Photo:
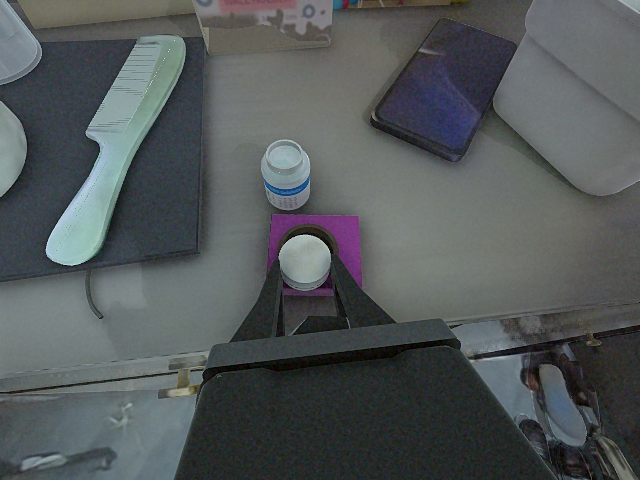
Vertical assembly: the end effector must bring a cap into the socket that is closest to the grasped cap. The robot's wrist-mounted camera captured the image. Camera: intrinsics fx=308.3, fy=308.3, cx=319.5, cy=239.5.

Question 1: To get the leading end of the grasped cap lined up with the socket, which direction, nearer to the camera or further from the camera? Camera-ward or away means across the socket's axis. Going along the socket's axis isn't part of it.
Further

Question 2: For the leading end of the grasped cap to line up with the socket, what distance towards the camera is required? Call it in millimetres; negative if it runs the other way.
-11.2

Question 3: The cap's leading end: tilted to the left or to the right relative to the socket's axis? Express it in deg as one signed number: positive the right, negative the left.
-1
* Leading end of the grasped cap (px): (304, 265)
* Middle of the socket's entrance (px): (308, 250)
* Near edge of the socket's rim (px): (308, 276)
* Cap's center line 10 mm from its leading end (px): (305, 259)
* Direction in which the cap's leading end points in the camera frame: [-0.06, 0.42, 0.91]
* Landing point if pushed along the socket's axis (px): (304, 269)
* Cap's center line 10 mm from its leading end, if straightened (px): (304, 259)
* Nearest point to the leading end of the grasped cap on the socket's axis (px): (308, 246)
